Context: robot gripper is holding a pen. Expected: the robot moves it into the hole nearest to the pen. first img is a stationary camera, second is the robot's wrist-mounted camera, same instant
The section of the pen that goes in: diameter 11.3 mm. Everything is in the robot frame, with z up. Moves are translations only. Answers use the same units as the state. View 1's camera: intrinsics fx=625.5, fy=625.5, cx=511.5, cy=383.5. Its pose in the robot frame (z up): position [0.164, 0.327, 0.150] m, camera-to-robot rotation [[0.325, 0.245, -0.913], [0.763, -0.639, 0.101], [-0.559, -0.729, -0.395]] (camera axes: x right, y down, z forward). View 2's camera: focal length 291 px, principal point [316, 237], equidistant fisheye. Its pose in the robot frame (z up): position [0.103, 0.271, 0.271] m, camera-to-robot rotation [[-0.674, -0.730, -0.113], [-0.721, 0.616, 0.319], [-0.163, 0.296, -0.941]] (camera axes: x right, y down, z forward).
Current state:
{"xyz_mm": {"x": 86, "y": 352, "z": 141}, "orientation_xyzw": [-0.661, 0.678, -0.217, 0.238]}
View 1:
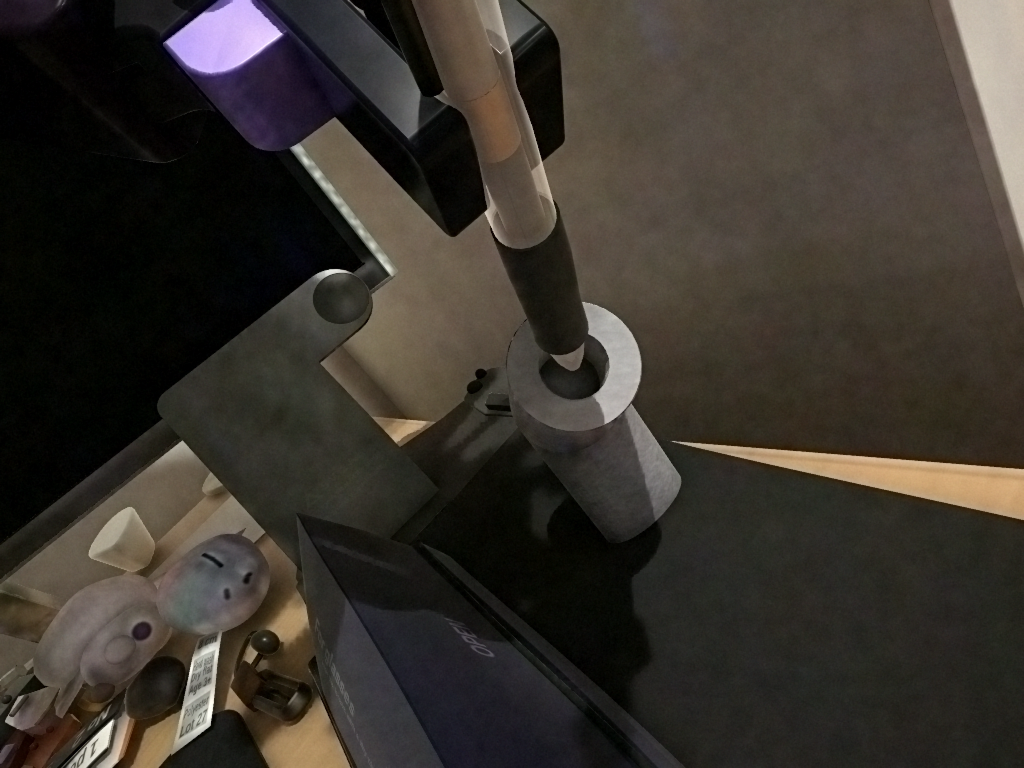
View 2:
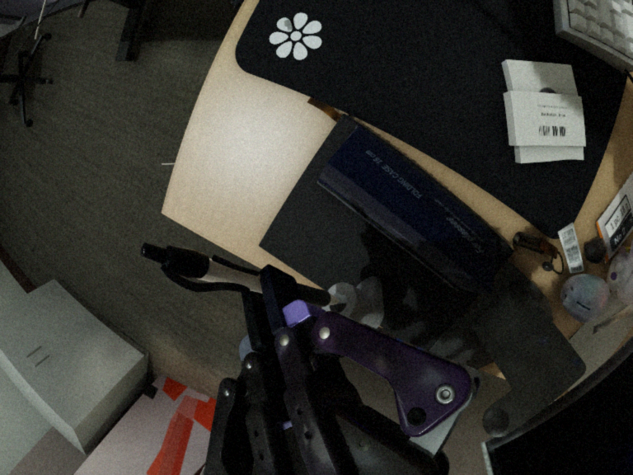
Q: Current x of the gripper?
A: 86 mm
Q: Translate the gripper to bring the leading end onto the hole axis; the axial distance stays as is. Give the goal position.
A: {"x": 86, "y": 353, "z": 141}
